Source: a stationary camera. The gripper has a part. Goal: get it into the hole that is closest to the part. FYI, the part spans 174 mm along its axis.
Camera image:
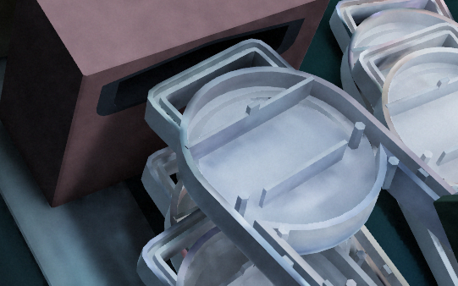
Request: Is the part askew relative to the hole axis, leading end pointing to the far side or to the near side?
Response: Far side

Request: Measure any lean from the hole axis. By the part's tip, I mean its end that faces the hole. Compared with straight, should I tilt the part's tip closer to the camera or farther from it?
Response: Closer to the camera.

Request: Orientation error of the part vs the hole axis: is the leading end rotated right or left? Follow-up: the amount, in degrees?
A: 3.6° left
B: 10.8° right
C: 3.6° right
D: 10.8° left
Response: D

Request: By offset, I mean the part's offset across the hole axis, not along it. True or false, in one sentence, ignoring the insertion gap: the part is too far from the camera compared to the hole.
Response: False, it is not too far from the camera.

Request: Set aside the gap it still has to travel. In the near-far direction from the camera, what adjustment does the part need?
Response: Move it farther from the camera.

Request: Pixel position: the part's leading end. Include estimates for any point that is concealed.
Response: (197, 73)

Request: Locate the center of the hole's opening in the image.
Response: (203, 63)

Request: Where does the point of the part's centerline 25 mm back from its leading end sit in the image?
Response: (249, 123)

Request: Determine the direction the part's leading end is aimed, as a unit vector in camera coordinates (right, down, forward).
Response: [-0.66, -0.63, 0.42]

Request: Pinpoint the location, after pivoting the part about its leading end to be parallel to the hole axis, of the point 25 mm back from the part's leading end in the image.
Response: (237, 134)

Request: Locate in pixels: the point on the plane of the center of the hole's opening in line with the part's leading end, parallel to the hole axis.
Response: (189, 62)

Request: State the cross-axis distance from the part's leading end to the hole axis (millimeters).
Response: 7.1 mm
